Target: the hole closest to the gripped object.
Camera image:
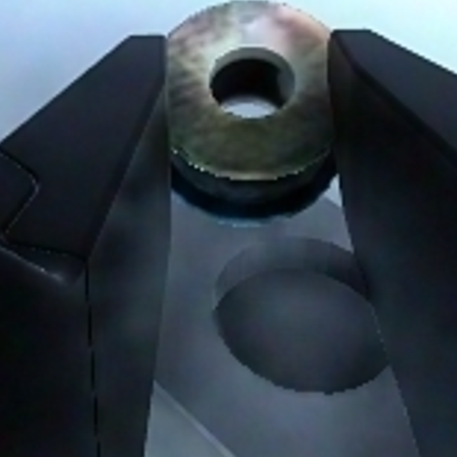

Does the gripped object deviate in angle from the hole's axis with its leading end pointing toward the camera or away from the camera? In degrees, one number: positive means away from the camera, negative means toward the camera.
18
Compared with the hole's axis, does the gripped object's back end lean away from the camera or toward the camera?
toward
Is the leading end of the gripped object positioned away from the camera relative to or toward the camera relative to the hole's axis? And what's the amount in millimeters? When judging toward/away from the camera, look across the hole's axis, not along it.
0 mm
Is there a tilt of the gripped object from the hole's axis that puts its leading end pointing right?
yes
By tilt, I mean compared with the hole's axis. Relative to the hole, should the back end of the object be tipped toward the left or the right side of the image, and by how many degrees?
Toward the right side, 3 degrees
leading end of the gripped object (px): (246, 137)
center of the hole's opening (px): (306, 309)
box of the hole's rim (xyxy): [212, 236, 402, 393]
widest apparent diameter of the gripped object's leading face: 196 px
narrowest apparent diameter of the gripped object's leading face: 170 px
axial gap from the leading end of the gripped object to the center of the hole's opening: 28 mm
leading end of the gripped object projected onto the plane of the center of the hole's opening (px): (227, 292)
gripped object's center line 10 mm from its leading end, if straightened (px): (254, 70)
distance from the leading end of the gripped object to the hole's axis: 10 mm
